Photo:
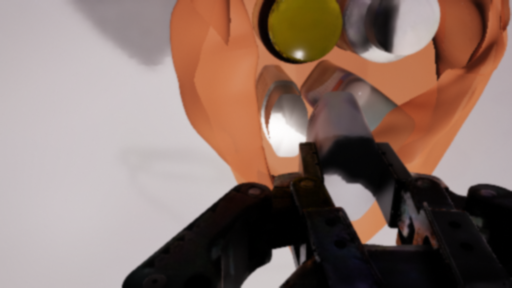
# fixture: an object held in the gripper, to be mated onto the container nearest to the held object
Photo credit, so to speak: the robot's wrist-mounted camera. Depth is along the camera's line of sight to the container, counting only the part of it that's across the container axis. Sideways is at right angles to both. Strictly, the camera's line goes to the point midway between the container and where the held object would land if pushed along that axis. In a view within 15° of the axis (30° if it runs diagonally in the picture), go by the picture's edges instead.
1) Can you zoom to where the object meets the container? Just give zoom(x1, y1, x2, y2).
zoom(220, 20, 420, 220)
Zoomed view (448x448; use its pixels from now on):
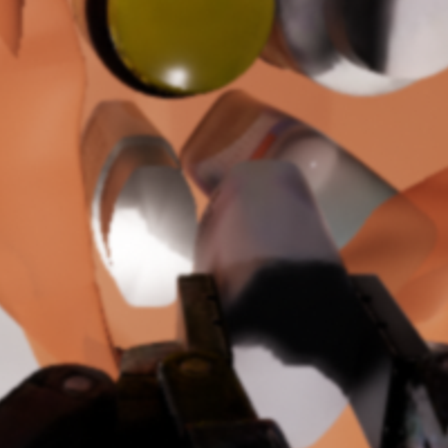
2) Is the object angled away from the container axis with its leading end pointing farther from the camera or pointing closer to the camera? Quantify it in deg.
closer, 5°
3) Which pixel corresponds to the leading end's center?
[255, 250]
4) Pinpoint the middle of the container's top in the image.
[154, 238]
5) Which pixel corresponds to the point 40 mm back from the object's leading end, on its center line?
[283, 349]
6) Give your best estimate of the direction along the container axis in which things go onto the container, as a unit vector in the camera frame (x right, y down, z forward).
[-0.06, -0.35, 0.93]
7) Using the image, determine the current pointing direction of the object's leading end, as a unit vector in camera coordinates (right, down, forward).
[0.04, -0.51, 0.86]
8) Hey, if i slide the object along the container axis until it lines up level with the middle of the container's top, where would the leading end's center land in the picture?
[226, 214]
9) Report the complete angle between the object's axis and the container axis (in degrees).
12°
